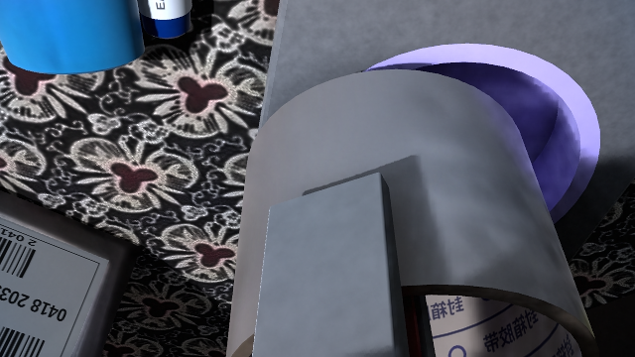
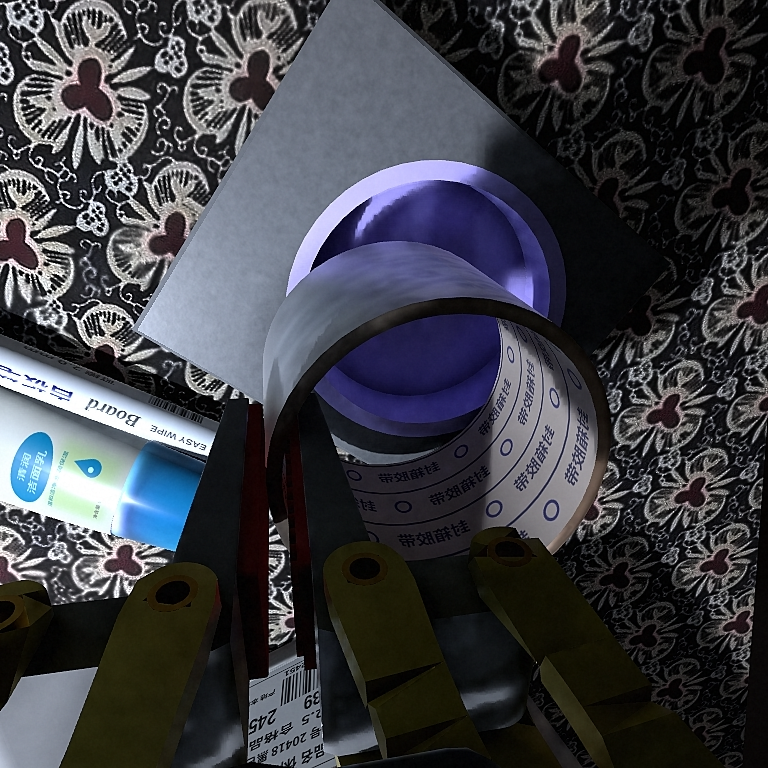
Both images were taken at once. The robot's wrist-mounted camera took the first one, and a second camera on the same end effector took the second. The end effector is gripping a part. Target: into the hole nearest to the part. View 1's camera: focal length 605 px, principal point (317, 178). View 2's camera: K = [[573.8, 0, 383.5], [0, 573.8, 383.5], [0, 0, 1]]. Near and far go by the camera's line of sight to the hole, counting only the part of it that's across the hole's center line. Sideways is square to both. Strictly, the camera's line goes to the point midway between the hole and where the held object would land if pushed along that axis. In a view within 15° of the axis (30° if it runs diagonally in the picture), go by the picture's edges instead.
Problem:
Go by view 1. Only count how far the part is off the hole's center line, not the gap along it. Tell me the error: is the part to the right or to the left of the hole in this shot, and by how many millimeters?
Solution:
To the left, 17.3 millimeters

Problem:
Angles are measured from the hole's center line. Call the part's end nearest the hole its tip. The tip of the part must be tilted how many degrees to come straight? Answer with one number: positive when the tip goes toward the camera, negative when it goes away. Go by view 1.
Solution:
-4°

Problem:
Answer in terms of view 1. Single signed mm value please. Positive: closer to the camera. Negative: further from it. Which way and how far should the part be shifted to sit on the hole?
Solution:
-10.1

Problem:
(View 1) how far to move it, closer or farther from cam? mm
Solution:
farther, 10.1 mm

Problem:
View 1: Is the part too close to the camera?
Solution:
Yes.
